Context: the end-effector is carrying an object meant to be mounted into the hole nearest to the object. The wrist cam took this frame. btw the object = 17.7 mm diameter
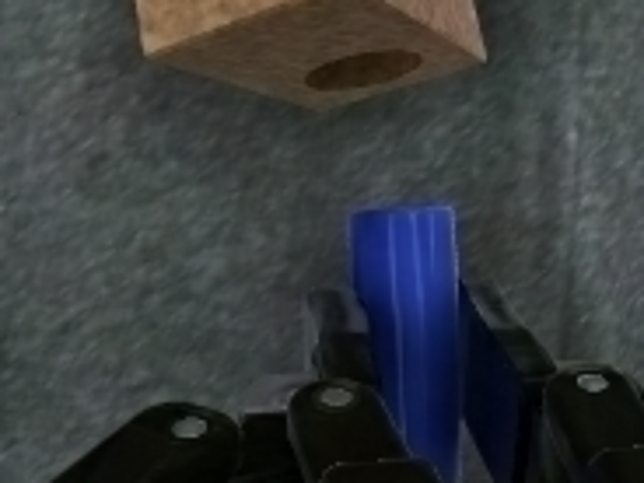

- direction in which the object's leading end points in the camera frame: [-0.05, -1.00, -0.02]
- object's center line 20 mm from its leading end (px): (406, 330)
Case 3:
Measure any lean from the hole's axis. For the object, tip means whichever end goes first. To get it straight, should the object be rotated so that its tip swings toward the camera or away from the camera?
Away from the camera
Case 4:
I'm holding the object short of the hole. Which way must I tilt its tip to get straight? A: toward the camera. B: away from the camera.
B
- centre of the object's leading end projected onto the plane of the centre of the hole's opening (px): (375, 83)
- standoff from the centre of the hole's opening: 22 mm
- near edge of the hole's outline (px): (359, 53)
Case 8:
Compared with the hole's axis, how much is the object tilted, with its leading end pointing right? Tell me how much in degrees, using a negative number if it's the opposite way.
8
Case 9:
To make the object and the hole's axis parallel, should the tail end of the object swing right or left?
right
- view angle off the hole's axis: 74 deg
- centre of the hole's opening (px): (363, 71)
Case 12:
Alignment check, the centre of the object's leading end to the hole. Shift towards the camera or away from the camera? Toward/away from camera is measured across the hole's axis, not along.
towards
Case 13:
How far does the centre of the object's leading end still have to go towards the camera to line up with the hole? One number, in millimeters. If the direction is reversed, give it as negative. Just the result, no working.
9
